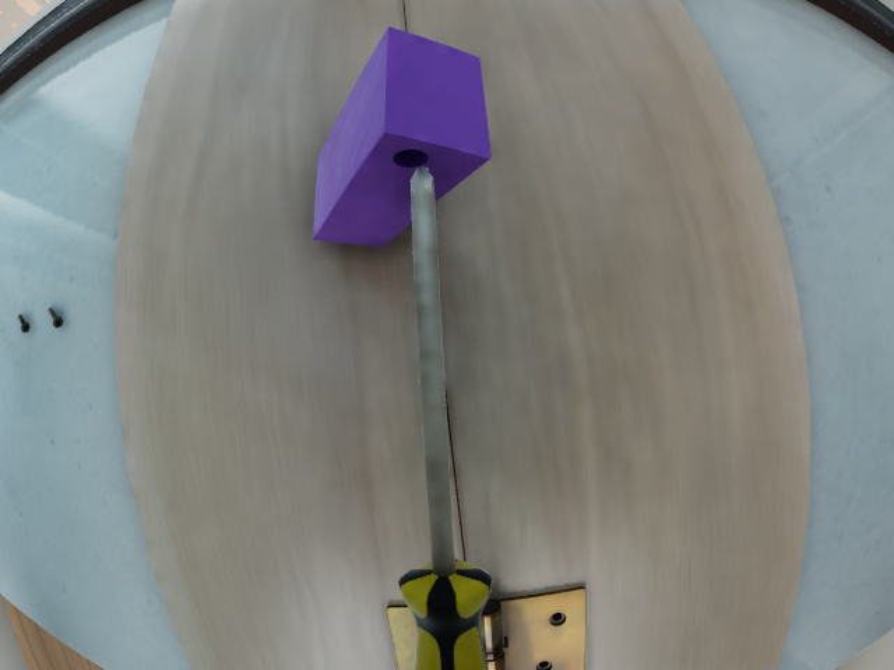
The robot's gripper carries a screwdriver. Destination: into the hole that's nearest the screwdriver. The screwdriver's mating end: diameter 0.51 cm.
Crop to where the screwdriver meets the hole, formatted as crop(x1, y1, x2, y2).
crop(300, 100, 510, 310)
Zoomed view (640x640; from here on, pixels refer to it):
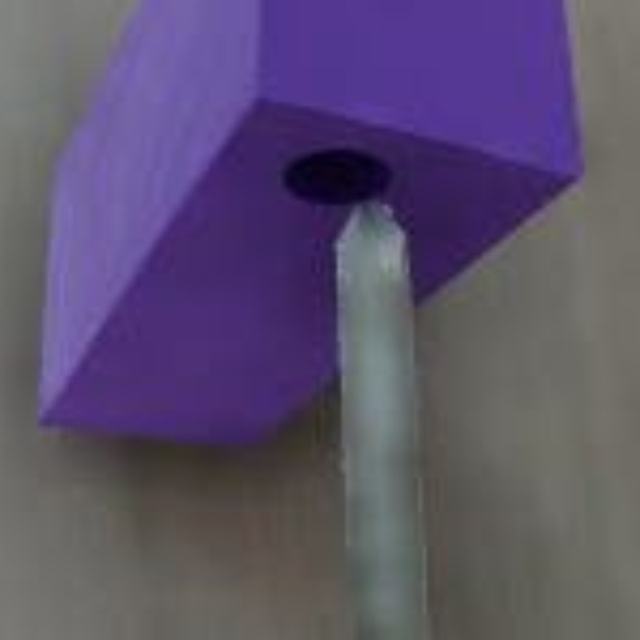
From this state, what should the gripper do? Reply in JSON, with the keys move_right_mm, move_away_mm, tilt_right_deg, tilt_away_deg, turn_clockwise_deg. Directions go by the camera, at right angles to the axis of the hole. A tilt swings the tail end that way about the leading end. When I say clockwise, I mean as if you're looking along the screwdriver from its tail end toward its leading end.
{"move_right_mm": -2.5, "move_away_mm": 1.8, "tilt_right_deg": -1, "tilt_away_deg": -4, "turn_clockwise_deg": 0}
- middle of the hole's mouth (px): [336, 178]
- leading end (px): [370, 203]
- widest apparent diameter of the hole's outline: 110 px
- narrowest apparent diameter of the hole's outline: 55 px
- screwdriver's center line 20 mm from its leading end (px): [381, 463]
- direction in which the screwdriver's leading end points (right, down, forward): [-0.05, -1.00, 0.05]
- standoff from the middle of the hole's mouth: 3.4 mm
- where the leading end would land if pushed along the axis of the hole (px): [369, 165]
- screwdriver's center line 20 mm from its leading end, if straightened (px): [378, 457]
